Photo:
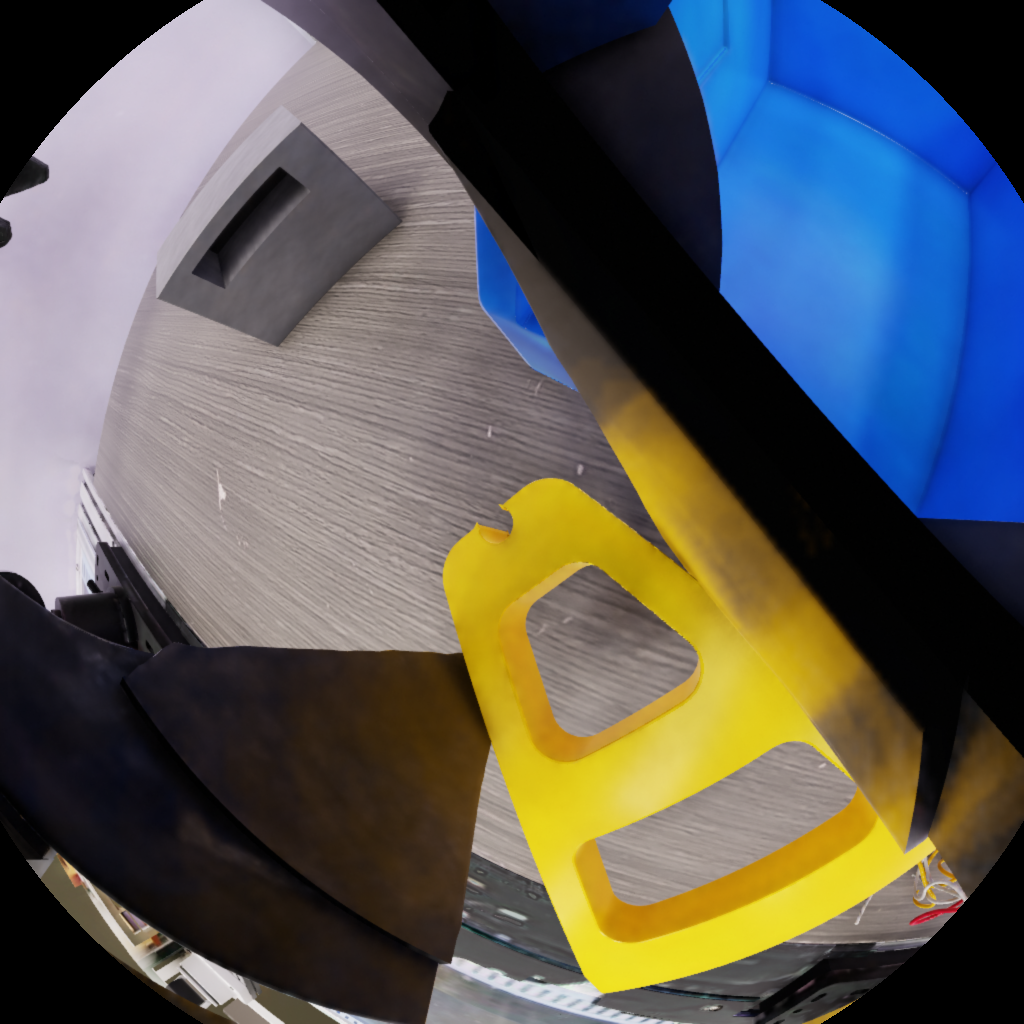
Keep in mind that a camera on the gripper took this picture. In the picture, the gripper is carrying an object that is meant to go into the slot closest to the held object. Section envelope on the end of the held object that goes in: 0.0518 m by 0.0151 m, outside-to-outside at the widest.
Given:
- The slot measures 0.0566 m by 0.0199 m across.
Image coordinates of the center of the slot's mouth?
[248, 230]
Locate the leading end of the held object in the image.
[503, 518]
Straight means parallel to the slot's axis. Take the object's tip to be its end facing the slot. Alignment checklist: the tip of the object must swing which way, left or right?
left
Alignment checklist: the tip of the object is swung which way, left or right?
right
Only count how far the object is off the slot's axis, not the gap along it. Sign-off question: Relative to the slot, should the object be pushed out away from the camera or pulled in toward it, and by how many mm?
In toward the camera, 4 mm
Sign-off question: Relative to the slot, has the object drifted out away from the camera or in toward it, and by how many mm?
Out away from the camera, 4 mm
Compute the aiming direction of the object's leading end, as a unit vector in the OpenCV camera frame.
[-0.51, -0.78, 0.37]
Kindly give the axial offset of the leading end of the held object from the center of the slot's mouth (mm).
156
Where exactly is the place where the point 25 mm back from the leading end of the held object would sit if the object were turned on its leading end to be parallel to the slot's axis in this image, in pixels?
[565, 612]
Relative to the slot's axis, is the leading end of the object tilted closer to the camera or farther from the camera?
farther
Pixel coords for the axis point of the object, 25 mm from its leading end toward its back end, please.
[564, 612]
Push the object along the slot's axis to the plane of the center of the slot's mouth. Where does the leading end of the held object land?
[303, 207]
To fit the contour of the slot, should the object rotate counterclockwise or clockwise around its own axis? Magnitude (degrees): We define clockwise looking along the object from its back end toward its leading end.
0°
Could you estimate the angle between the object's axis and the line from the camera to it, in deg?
69
